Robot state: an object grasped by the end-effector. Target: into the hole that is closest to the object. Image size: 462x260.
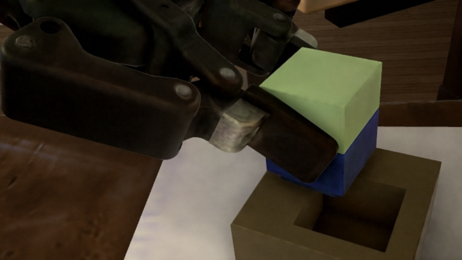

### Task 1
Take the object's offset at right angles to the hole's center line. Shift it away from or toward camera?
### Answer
Toward
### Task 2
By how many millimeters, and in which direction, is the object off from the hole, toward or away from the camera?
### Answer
18.9 mm away from the camera
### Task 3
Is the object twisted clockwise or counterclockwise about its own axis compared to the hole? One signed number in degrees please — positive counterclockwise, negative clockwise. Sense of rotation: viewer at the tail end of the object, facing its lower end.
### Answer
-7
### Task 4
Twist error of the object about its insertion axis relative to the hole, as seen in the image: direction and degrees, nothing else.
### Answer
clockwise 7°
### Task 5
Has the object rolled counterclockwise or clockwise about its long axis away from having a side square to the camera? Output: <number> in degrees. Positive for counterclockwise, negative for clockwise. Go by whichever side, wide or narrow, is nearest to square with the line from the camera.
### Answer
-26
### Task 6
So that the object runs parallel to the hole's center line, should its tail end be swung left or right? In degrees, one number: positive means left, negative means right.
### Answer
-1
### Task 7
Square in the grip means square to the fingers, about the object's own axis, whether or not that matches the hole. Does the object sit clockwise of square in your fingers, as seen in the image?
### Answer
Yes
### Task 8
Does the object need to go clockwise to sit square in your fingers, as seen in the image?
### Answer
No
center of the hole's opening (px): (351, 206)
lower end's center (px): (321, 168)
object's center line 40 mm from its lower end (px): (321, 80)
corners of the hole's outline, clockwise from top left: (323, 168), (406, 189), (385, 252), (292, 224)
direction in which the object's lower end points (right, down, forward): [0.11, 0.81, 0.58]
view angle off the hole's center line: 45 deg
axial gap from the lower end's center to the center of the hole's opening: 1.4 mm
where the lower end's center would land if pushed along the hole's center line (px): (321, 170)
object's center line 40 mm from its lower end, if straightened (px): (322, 81)
